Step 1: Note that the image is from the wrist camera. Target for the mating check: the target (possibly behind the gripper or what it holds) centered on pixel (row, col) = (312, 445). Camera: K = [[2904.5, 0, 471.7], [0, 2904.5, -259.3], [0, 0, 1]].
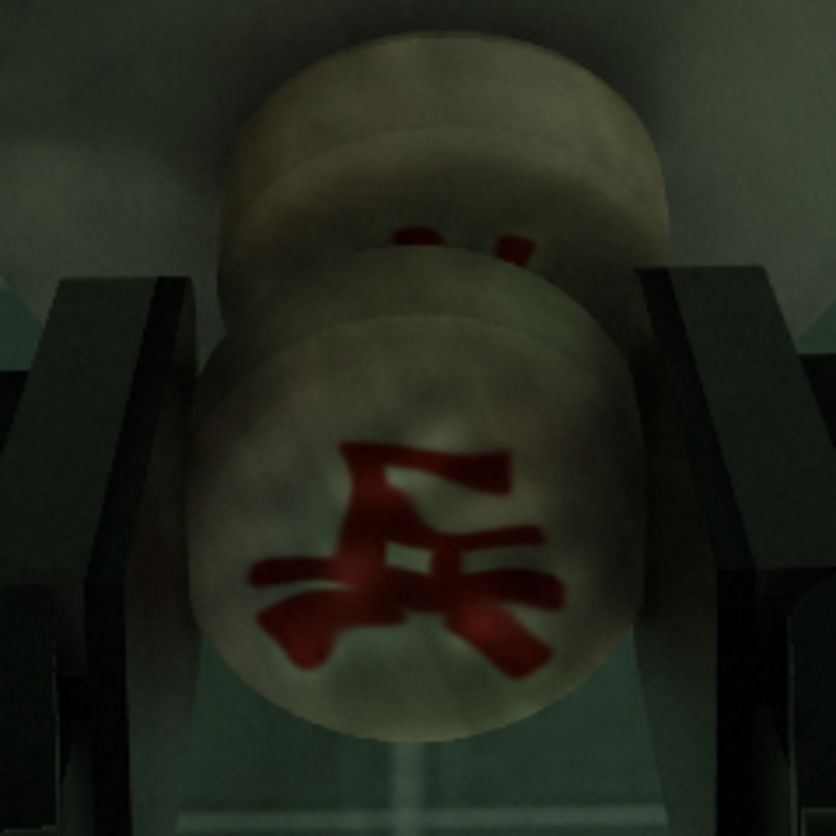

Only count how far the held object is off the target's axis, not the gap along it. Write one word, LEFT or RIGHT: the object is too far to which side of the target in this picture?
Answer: LEFT
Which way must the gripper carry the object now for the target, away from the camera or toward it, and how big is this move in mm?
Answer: Toward the camera, 4.5 mm.
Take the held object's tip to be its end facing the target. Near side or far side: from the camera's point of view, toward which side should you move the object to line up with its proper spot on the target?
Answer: Near side
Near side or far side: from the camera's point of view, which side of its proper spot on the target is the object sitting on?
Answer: Far side
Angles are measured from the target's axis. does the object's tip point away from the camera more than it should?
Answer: yes
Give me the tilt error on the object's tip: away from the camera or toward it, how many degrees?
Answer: Away from the camera, 19°
